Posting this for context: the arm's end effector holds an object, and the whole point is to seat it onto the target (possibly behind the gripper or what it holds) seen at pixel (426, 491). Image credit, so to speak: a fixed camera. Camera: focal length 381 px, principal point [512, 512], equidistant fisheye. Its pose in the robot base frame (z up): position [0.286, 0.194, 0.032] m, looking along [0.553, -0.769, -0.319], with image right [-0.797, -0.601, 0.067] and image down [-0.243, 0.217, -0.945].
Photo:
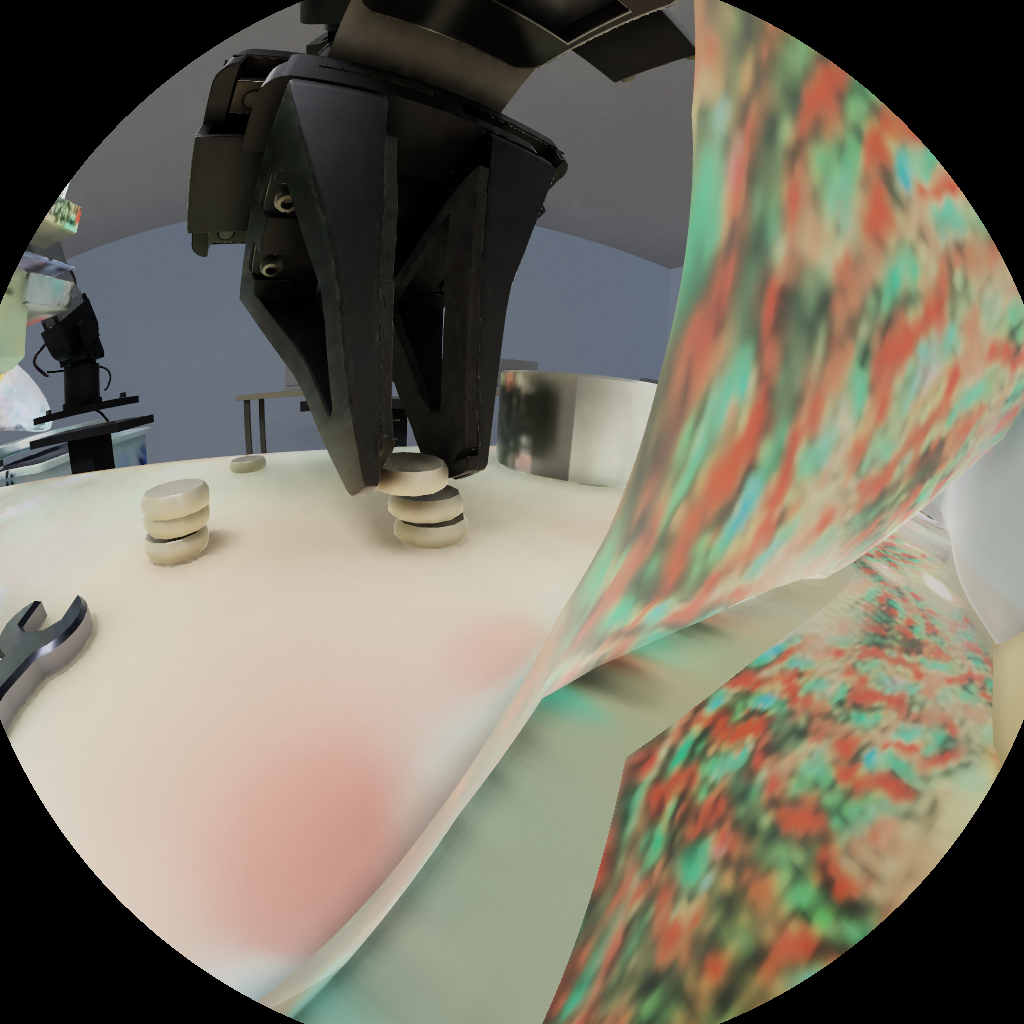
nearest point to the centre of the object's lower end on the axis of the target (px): [426, 478]
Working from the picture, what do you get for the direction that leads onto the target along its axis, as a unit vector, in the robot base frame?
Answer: [0.00, 0.00, -1.00]
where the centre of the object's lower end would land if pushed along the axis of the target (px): [408, 496]
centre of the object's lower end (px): [408, 483]
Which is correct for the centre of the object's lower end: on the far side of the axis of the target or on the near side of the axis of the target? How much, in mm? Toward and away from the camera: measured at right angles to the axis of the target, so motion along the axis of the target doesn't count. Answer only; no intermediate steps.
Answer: 4 mm to the near side
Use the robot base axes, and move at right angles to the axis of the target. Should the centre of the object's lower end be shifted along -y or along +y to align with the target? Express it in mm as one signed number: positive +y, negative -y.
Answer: -5
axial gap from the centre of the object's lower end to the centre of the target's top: 3 mm
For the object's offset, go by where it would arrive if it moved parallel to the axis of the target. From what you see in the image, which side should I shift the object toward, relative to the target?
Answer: The right
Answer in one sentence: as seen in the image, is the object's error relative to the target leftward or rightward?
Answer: Its error is leftward.
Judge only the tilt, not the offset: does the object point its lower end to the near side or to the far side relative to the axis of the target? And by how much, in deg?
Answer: 4 degrees to the far side
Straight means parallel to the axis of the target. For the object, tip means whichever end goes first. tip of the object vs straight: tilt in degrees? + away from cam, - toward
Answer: +4°
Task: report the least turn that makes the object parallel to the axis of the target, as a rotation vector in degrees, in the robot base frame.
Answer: [1, 5, 0]
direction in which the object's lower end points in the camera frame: [-0.12, 0.92, 0.38]
